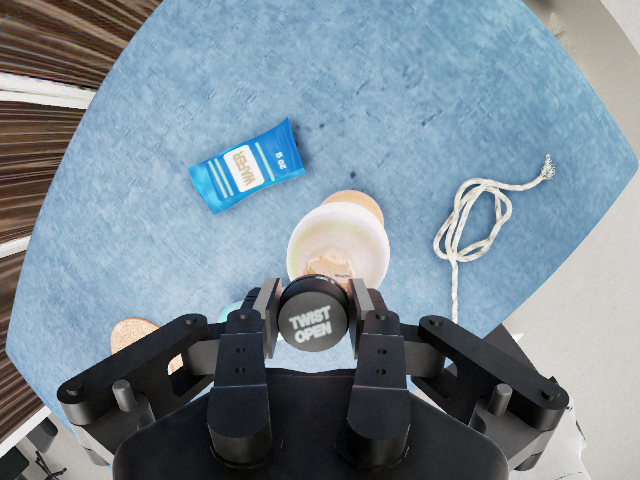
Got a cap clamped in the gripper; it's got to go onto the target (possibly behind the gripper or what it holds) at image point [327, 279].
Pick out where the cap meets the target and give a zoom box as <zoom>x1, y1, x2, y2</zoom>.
<zoom>260, 210, 400, 350</zoom>
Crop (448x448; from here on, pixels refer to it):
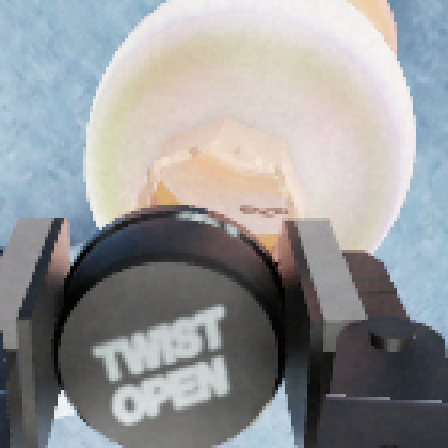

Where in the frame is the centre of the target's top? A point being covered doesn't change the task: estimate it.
(216, 222)

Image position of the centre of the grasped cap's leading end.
(174, 309)

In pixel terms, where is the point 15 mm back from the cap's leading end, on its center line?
(172, 356)

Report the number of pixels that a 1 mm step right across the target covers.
6.4

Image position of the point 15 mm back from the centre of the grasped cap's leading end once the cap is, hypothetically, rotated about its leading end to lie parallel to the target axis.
(157, 355)

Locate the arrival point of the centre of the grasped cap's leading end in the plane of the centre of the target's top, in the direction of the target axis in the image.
(188, 269)

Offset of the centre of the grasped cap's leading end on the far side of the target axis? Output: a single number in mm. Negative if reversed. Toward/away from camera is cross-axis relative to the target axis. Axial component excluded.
9

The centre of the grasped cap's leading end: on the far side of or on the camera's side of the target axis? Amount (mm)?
far side, 9 mm

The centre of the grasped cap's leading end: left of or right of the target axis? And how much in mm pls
left, 2 mm

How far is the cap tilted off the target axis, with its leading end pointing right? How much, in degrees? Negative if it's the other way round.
-7
